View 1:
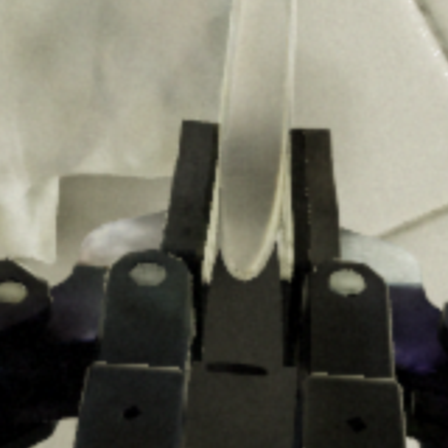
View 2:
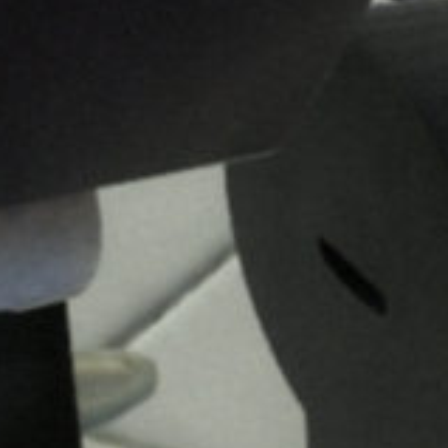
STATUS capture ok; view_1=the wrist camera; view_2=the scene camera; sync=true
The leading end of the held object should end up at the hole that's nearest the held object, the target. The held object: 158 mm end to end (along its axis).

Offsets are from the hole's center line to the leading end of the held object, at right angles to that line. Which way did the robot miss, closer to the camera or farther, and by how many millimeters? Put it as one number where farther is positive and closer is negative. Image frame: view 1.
+4 mm

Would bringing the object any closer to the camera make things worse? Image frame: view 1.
No

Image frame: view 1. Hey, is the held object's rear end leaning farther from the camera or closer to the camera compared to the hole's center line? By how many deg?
farther, 1 degree

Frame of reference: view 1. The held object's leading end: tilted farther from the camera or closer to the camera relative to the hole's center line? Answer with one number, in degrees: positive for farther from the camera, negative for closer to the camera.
-1
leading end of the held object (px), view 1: [242, 278]
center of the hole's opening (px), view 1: [236, 368]
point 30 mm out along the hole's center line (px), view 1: [244, 244]
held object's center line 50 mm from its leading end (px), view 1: [261, 33]
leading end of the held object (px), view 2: [155, 368]
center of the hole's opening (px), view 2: [351, 277]
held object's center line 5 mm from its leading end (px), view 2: [97, 385]
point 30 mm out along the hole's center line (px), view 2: [19, 366]
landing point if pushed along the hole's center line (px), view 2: [350, 313]
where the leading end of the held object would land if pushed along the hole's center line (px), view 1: [237, 353]

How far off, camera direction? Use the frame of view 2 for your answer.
2 mm too far from the camera.
